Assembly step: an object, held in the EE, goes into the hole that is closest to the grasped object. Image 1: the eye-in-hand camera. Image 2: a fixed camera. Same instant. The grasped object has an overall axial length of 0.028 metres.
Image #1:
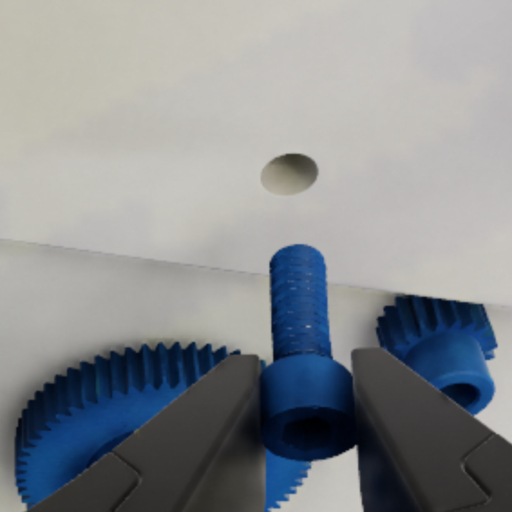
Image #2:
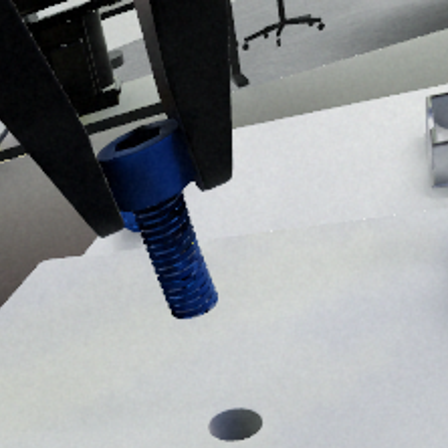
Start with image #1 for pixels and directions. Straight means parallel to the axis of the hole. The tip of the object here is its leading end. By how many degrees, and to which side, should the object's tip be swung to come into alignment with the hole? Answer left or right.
6.8 degrees, left

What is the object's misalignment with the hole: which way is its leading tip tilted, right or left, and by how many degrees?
Right, 6.8 degrees

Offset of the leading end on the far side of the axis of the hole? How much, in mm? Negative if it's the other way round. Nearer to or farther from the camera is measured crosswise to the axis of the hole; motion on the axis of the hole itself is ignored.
-4.1

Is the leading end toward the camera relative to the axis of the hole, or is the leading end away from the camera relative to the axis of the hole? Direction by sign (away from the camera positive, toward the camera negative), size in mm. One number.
-4.1
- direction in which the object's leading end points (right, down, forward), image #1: [-0.02, -0.72, 0.69]

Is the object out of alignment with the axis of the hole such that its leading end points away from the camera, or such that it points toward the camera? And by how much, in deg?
toward, 0.2 deg
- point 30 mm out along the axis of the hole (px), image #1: x=324, y=324
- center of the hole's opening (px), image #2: x=234, y=423
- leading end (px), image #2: x=195, y=307
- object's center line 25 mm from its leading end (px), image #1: x=307, y=415
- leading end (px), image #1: x=297, y=263
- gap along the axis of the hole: 21.6 mm
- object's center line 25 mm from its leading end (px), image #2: x=143, y=159
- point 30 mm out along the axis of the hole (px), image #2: x=204, y=264
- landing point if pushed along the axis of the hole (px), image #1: x=274, y=159
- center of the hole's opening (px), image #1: x=289, y=175
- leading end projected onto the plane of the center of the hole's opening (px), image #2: x=217, y=414

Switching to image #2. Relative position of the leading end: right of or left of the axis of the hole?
left

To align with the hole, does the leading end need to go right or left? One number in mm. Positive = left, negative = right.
-2.6
